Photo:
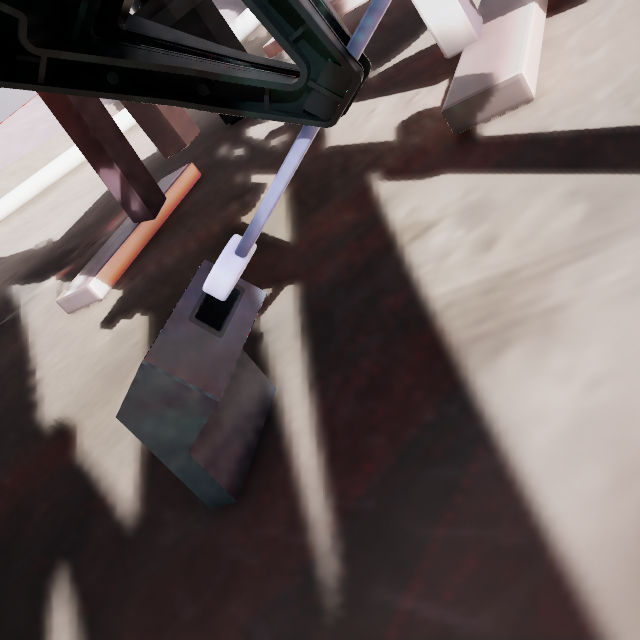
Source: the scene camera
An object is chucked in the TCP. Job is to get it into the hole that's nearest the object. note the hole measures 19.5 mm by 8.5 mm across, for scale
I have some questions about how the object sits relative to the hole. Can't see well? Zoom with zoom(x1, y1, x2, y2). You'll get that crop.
zoom(100, 70, 420, 390)
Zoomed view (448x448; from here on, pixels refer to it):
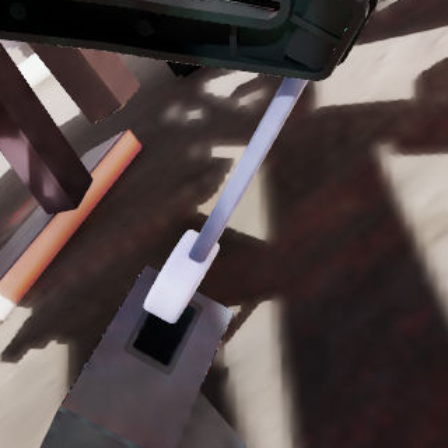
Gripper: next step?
Tilt the object's rear end 7 degrees to the near side, pivoting on its leading end. Turn it 3 degrees counterclockwise, as seen from its rear end. Shift the object 1.9 mm right. Then slide it straight in.
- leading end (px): (162, 310)
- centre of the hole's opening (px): (165, 327)
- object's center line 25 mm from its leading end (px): (217, 212)
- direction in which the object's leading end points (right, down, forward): [-0.48, 0.70, 0.53]
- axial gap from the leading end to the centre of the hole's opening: 3.4 mm
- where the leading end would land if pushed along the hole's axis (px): (156, 322)
